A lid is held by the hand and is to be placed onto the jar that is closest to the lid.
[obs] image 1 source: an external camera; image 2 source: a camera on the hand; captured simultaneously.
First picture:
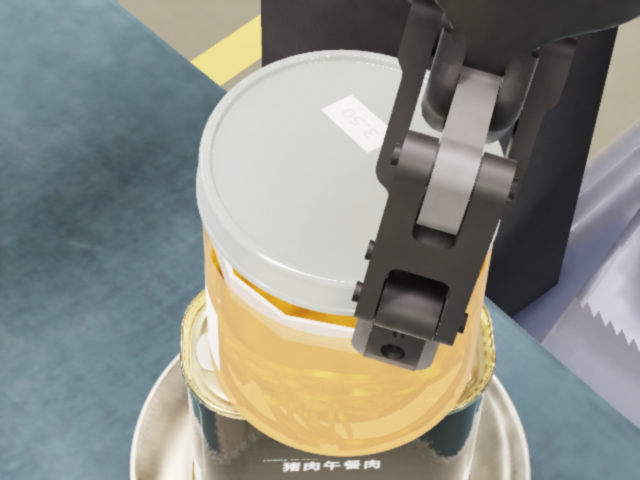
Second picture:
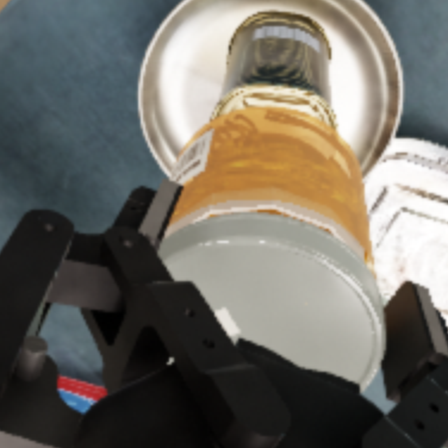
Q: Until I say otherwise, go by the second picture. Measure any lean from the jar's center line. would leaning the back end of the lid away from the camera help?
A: yes
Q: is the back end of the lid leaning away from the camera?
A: no
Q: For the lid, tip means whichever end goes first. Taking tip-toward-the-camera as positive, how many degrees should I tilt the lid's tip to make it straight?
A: 3.7 degrees
